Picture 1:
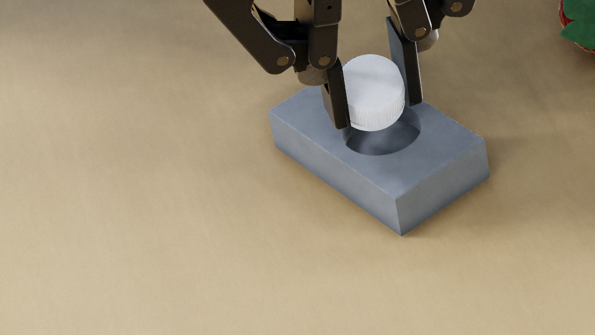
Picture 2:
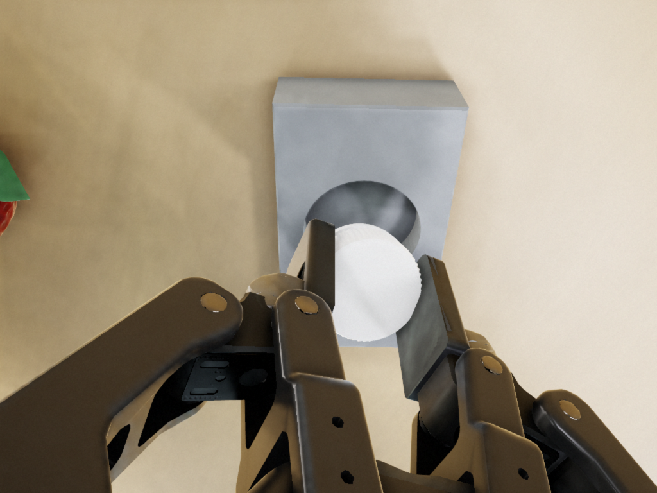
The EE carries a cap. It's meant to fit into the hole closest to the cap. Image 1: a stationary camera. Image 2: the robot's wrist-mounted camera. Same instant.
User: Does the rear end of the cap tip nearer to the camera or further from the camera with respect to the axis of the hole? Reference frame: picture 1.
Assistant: Nearer
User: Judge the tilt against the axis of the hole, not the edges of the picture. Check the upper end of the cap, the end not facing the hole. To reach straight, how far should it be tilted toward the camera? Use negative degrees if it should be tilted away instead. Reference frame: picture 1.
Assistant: -24°
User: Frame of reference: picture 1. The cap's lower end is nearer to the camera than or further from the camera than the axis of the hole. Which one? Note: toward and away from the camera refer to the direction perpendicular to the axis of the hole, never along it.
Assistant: Further
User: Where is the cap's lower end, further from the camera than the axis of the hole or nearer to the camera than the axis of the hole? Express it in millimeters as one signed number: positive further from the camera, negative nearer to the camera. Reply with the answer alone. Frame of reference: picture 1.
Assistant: 7.0
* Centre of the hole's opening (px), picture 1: x=381, y=129
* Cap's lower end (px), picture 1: x=370, y=100
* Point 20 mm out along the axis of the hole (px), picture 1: x=375, y=94
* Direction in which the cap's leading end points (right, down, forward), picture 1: [0.01, 0.44, 0.90]
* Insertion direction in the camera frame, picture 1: [0.16, 0.75, 0.64]
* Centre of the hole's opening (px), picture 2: x=362, y=232
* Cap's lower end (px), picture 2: x=357, y=274
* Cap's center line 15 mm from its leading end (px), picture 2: x=368, y=289
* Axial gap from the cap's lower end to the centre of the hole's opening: 11.7 mm
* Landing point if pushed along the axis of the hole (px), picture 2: x=355, y=251
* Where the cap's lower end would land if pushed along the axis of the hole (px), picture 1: x=373, y=120
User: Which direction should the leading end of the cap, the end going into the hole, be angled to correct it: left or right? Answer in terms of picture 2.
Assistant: right
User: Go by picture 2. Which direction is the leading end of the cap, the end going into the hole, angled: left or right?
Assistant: left
